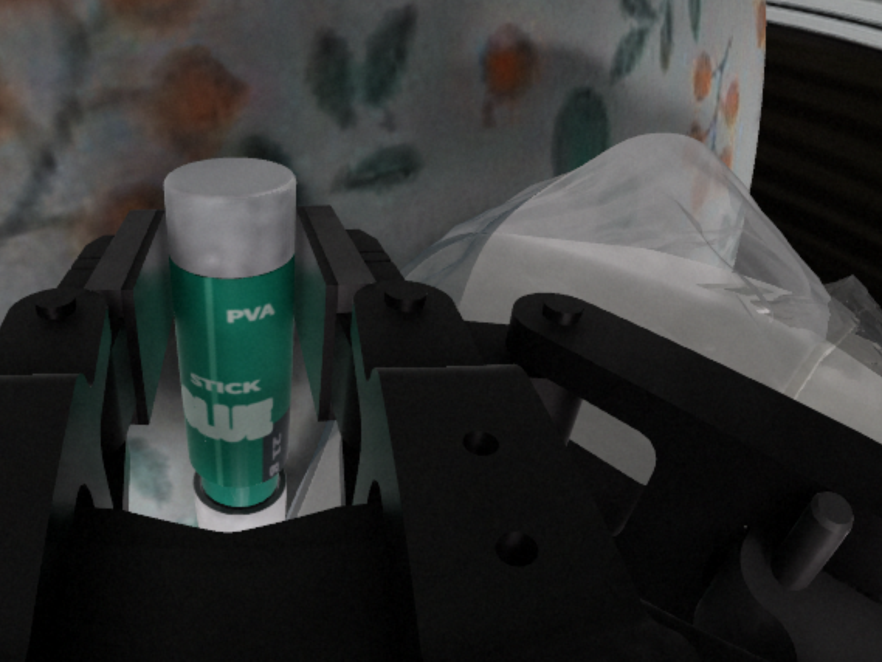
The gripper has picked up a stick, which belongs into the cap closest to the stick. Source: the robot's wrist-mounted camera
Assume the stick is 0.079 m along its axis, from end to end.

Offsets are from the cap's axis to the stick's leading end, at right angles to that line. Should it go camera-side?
No.
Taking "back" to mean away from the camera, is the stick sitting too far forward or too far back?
too far forward
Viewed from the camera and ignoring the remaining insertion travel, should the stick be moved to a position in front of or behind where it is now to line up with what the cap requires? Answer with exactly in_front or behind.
behind
